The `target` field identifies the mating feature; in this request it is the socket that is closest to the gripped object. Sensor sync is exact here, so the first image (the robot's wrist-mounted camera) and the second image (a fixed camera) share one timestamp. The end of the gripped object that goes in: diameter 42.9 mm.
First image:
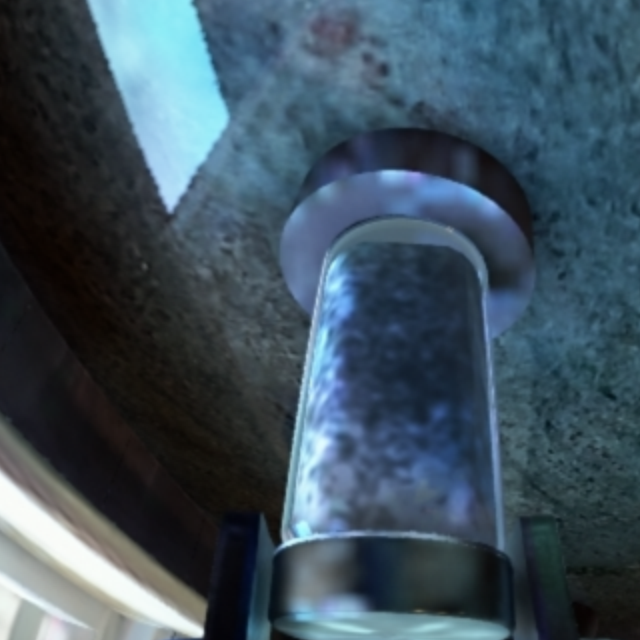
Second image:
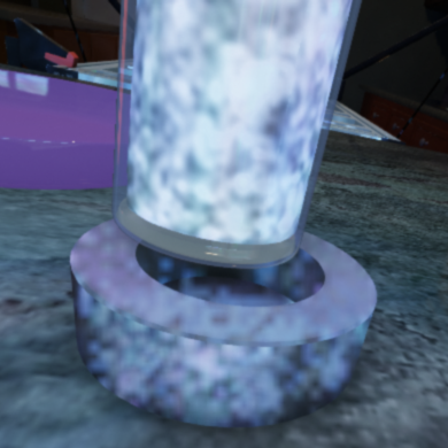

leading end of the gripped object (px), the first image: (404, 271)
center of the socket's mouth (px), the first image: (404, 278)
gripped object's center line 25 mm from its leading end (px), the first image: (400, 348)
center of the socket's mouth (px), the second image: (234, 259)
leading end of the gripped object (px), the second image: (208, 236)
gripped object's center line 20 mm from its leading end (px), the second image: (222, 148)
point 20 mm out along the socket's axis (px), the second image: (245, 174)
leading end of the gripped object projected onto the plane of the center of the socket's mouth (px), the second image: (207, 252)
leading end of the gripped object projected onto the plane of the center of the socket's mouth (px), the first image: (406, 260)
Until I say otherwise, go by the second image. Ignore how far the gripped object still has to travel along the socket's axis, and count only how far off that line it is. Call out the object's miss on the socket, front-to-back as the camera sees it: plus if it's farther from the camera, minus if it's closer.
+2 mm
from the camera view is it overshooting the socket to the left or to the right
to the left
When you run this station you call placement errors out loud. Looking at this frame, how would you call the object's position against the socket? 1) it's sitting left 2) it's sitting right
1
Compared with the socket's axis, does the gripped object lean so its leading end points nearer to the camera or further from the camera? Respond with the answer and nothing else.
nearer
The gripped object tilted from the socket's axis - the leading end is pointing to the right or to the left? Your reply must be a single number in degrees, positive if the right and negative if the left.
-3
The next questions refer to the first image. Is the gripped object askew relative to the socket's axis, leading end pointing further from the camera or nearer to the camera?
nearer
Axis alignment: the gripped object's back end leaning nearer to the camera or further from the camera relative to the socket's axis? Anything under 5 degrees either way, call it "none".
none
